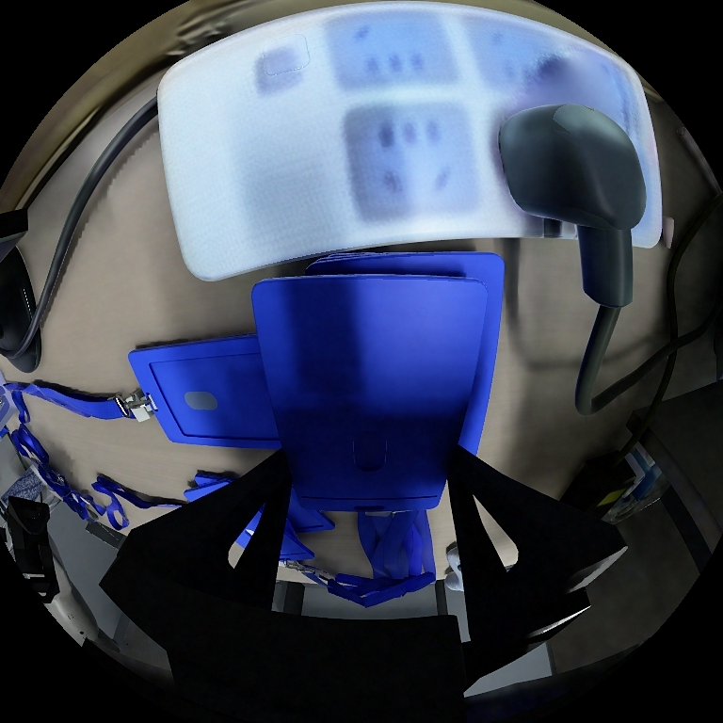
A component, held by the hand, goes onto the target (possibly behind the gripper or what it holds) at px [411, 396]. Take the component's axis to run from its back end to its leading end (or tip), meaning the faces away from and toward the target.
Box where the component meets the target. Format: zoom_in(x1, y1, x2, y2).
zoom_in(200, 180, 640, 620)
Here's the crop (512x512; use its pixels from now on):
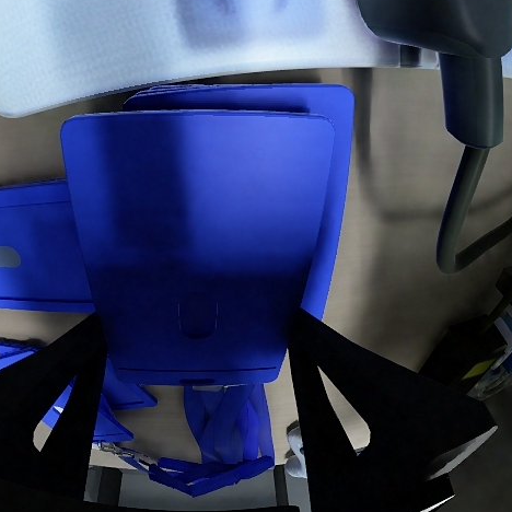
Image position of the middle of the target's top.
x=246, y=251
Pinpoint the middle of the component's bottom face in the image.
x=198, y=286
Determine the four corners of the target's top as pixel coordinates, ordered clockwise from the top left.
x=117, y=98, x=356, y=84, x=317, y=338, x=168, y=351
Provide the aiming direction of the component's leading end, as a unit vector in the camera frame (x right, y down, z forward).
[0.01, -0.47, 0.88]
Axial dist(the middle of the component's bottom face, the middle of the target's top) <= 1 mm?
no
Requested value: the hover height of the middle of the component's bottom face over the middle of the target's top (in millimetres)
12.7
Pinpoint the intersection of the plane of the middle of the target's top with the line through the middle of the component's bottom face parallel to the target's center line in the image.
x=198, y=261
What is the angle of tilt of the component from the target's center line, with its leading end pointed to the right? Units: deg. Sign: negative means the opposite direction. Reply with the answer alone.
-0.9
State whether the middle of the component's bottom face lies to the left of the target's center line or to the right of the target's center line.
left
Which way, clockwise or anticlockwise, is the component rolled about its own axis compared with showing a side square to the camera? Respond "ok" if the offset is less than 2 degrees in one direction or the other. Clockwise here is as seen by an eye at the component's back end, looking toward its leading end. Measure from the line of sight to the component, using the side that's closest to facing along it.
ok
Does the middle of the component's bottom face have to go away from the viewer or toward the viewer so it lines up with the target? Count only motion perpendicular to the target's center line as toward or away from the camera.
toward
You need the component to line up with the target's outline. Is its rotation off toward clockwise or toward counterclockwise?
It's off toward clockwise.
